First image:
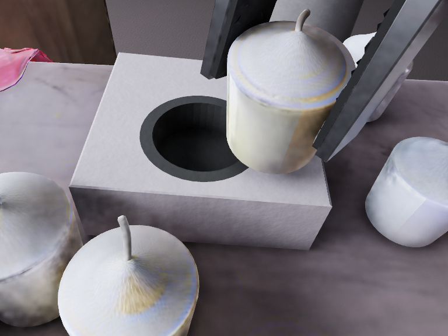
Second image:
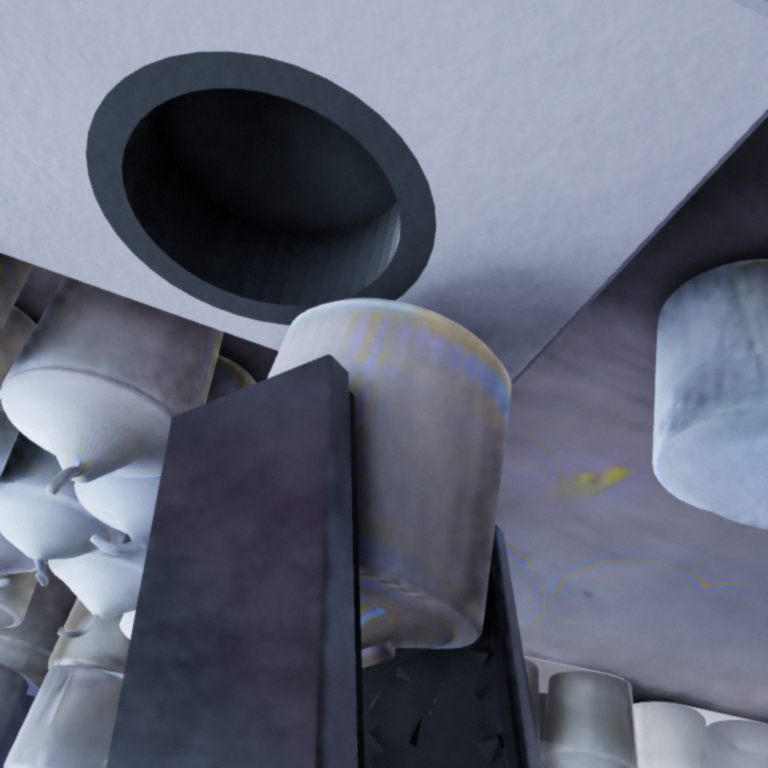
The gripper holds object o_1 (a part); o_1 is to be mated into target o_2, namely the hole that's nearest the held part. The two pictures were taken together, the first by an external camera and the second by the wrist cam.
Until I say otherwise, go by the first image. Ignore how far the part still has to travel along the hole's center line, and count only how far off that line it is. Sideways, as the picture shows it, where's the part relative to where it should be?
Too far right

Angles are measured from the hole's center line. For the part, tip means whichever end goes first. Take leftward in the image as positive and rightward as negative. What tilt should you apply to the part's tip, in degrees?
2°

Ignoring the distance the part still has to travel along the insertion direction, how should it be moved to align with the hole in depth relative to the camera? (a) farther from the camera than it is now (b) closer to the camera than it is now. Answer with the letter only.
a

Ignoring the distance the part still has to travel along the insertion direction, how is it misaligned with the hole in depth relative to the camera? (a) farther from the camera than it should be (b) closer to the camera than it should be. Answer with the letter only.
b

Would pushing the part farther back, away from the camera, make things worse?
No

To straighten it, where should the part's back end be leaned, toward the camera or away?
It should be leaned away from the camera.
